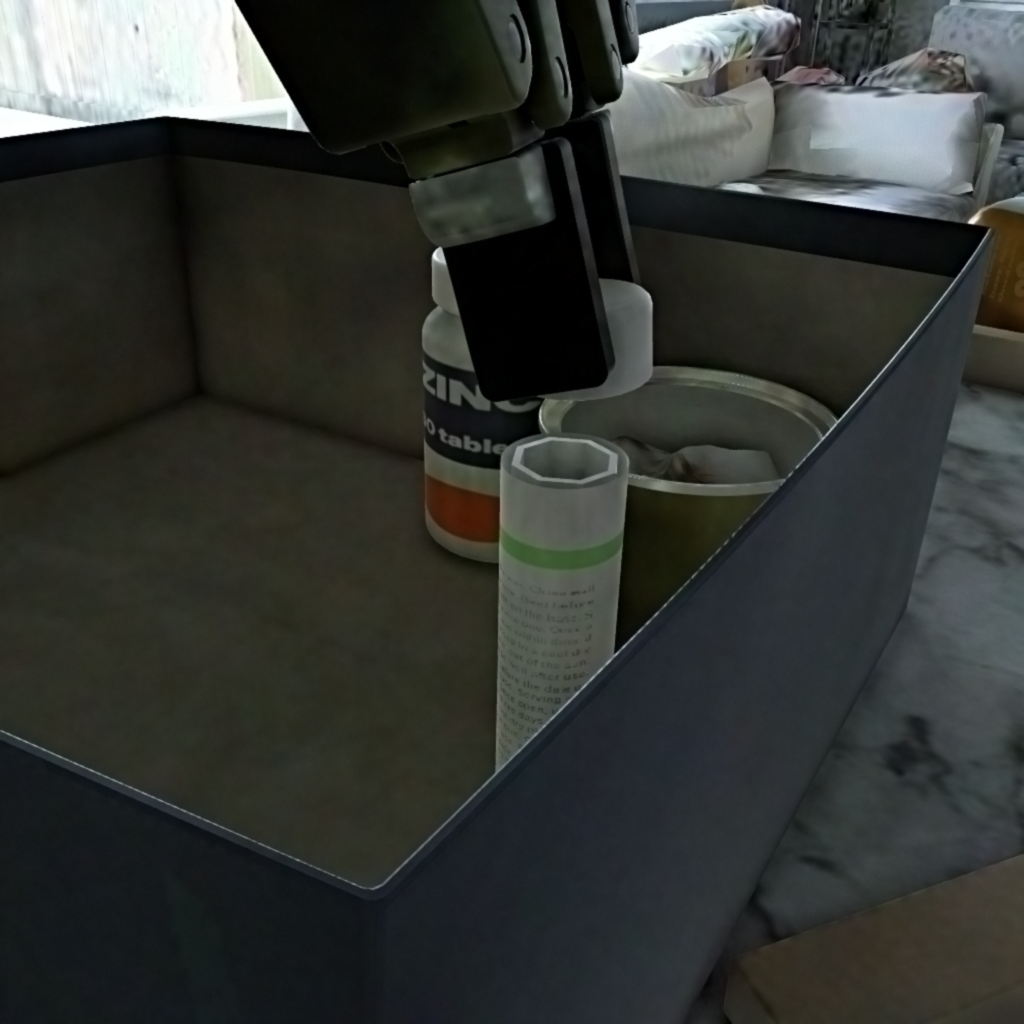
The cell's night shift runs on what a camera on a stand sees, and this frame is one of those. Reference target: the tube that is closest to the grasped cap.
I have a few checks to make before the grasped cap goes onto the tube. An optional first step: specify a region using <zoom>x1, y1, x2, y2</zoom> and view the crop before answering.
<zoom>500, 300, 760, 560</zoom>
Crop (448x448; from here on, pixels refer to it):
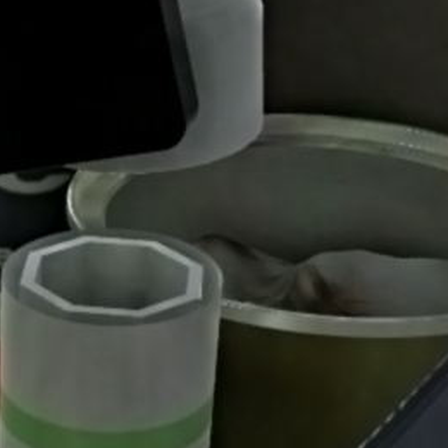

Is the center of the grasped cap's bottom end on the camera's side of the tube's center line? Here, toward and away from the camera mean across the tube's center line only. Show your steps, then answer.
Leading end at (143, 128), tube at (112, 274)
Gap along the axis ≈ 15.3 mm
Pushed straight on, it lands at (135, 268)
Its miss has a component of 6.9 px away from the camera
Scale that way ≈ 4.09 px/mm
Offset = 6.9 / 4.09 = 1.7 mm
So: no

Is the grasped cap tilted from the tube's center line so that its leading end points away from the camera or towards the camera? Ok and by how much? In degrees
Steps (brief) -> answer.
If it were straight, the grasped cap would be seen about 70° from end-on
It's seen about 70° from end-on
Its back end leans 70 - 70 = 0°
So: 0 deg
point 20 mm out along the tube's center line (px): (121, 89)
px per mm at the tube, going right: 9.7
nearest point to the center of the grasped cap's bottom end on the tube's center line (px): (119, 133)
